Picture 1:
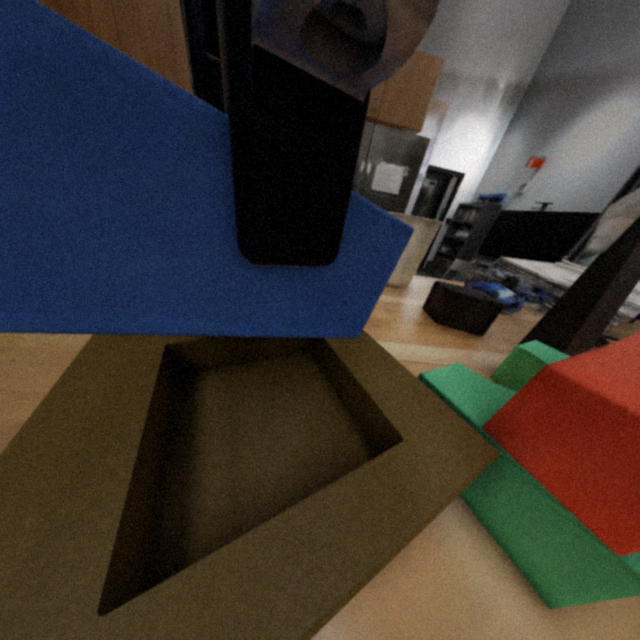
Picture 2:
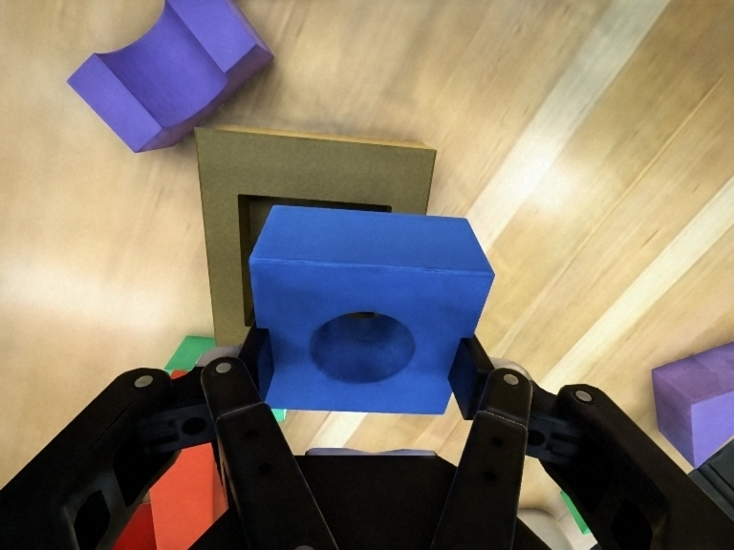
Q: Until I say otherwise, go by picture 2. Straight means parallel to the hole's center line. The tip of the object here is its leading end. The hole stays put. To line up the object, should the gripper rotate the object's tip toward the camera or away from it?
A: Rotate the tip 11.9° away from the camera.
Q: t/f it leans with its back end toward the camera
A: false
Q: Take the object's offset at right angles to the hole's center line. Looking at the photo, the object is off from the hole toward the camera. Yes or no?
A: Yes
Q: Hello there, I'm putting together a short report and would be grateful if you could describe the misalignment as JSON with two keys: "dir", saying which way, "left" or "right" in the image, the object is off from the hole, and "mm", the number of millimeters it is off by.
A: {"dir": "right", "mm": 24.8}
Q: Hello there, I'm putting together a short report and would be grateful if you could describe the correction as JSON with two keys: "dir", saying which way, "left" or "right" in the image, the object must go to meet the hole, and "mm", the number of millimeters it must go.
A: {"dir": "left", "mm": 24.8}
